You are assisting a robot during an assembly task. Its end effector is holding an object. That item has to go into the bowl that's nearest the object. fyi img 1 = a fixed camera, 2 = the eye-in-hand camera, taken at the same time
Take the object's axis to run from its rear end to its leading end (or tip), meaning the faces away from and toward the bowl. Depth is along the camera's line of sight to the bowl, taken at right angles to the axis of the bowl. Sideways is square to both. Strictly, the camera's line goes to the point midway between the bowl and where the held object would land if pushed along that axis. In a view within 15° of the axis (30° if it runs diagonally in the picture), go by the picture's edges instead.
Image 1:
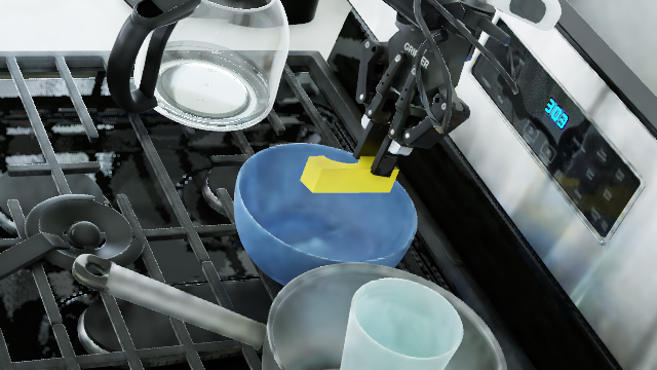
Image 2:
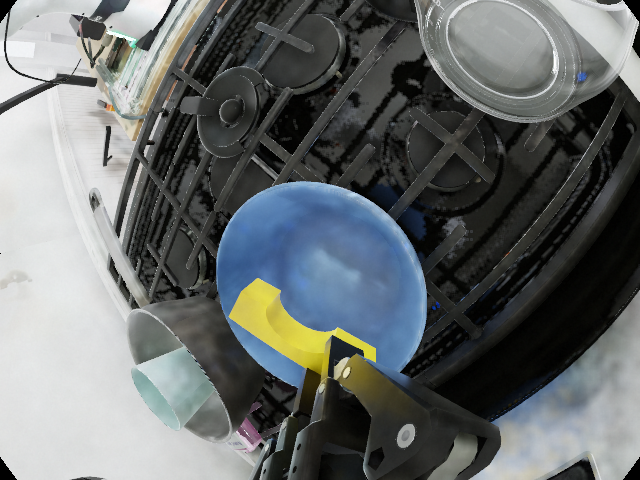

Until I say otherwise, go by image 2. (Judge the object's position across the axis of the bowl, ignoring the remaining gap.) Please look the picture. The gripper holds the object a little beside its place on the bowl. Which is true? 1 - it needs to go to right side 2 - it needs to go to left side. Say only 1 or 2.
2
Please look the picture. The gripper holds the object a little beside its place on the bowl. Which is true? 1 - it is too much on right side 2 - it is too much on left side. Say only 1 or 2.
1
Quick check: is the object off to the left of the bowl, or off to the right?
It's off to the right.
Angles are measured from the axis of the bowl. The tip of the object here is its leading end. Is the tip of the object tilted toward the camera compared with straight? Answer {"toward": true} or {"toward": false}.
{"toward": false}
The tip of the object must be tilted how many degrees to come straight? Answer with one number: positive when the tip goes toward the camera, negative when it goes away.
+8°
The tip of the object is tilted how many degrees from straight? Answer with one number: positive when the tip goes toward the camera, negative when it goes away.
-8°
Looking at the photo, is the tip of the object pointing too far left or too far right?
It's pointing too far left.
